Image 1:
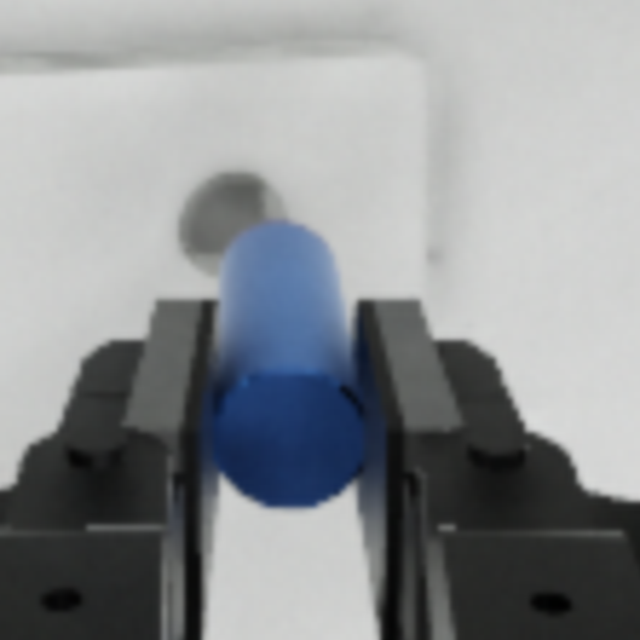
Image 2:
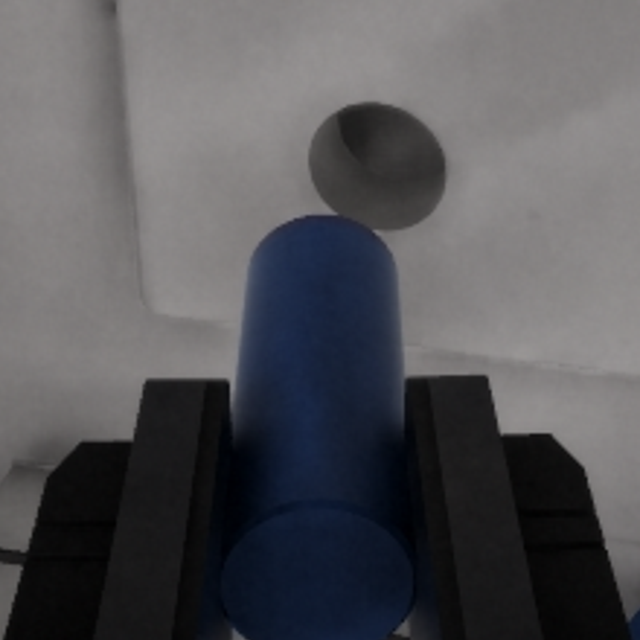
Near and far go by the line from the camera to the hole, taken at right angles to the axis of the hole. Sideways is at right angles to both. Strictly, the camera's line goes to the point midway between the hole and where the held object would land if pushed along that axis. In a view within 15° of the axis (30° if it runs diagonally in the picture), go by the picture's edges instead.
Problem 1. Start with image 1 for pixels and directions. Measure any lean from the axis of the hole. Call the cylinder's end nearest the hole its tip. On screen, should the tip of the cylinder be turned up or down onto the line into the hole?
down

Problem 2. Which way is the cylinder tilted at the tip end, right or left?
Right
